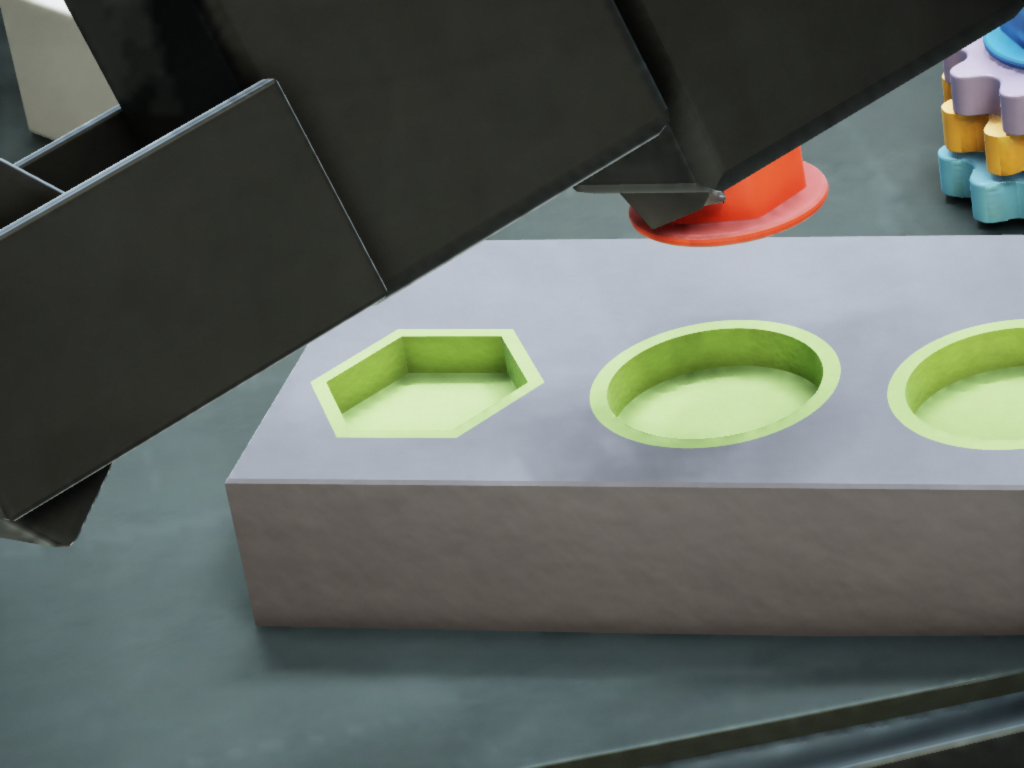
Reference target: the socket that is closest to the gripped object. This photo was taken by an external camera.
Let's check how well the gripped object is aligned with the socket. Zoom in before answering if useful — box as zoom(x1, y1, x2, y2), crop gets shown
zoom(450, 0, 1020, 570)
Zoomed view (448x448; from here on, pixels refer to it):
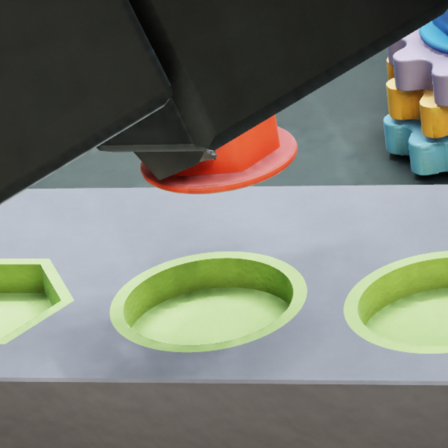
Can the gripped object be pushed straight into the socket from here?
No. Tilt the gripped object's top 4 degrees towards the camera, pivoting on its bottom. Shift the gripped object 7 mm left. Then push it straight in.
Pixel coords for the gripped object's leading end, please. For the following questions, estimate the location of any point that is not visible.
(219, 162)
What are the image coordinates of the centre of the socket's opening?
(208, 300)
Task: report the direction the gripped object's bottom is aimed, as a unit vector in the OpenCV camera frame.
[0.16, 0.89, 0.43]
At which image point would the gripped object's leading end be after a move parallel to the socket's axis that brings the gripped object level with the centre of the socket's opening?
(238, 296)
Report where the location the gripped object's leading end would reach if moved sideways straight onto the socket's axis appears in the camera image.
(188, 166)
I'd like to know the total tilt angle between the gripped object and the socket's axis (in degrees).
4 degrees
